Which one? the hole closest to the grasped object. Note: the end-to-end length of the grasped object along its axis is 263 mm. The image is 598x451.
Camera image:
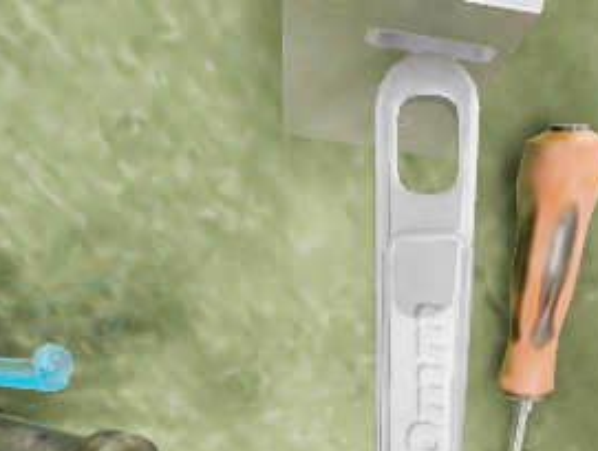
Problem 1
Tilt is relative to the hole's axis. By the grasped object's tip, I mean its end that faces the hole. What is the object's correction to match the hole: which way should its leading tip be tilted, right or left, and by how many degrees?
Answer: Right, 7.2 degrees
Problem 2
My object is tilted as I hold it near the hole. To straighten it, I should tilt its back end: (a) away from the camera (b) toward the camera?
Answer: a
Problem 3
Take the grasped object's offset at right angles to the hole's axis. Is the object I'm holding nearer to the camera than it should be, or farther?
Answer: It's nearer than it should be.
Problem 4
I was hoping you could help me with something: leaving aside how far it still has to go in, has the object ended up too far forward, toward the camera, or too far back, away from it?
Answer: forward
